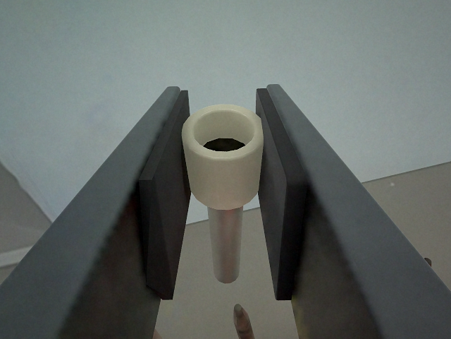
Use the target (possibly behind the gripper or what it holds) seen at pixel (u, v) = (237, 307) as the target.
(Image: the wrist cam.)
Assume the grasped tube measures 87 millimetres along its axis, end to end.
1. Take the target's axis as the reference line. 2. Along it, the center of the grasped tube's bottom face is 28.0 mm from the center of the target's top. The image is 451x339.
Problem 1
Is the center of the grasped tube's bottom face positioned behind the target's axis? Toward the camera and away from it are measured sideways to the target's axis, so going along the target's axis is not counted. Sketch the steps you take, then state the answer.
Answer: Bottom at [226, 270], target at [237, 307]
Gap along the axis ≈ 28.0 mm
Pushed straight on, it lands at [235, 300]
Its miss has a component of 7.9 px away from the viewer
Scale that way ≈ 1.86 px/mm
Offset = 7.9 / 1.86 = 4.2 mm
So: Yes
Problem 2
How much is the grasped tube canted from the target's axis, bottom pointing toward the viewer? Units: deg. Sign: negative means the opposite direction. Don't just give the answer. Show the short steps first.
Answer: Bottom at [226, 270]
50 mm back along its center line: [225, 210]
If it were straight, that would be at [204, 194]
The difference has a component of 18.5 px toward the viewer
At about 1.99 px/mm, that's 18.5 / 1.99 = 9.3 mm
Its tail end leans asin(9.3 / 50) = 11° that way, so its bottom points away from the viewer
So: -11
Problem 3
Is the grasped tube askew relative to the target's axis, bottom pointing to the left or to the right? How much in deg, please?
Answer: 6° left
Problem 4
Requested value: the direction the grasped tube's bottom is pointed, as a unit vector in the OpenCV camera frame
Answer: [0.01, 0.67, 0.74]
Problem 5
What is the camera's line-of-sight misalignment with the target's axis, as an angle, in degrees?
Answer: 27
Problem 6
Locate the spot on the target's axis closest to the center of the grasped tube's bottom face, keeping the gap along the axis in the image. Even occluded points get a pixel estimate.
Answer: [229, 278]
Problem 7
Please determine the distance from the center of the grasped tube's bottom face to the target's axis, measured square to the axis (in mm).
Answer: 4.3
